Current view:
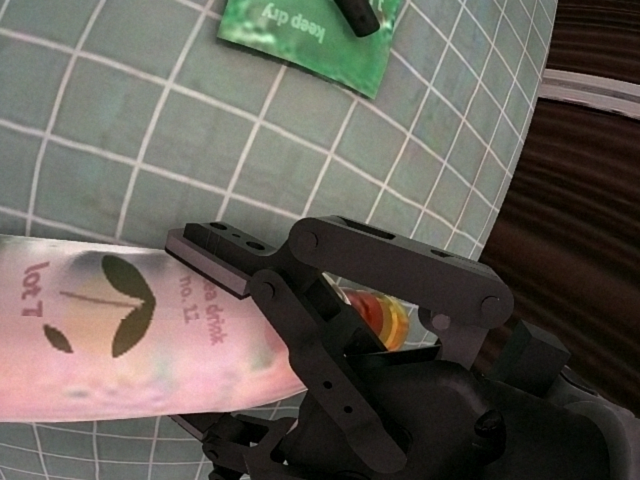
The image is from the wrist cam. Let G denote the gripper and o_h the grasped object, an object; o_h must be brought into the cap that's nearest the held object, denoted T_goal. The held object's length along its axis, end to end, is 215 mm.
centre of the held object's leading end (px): [360, 318]
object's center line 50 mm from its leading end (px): [296, 326]
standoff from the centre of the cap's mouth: 13.4 mm
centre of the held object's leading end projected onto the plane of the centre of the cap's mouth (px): [374, 321]
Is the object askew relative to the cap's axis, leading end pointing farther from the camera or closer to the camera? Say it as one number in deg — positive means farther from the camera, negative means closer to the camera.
5
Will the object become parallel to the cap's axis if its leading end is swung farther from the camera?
no
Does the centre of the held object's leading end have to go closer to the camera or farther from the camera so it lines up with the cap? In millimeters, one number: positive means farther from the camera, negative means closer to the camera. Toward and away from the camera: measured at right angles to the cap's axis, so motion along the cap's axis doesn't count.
2.9
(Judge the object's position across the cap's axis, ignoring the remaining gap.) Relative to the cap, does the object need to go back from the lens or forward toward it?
Back from the lens, 2.9 mm.
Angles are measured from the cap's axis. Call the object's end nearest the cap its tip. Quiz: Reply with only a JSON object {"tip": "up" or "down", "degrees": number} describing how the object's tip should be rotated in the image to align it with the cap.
{"tip": "down", "degrees": 12}
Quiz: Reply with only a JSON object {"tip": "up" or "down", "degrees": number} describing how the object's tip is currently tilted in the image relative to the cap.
{"tip": "up", "degrees": 12}
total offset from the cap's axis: 3.9 mm
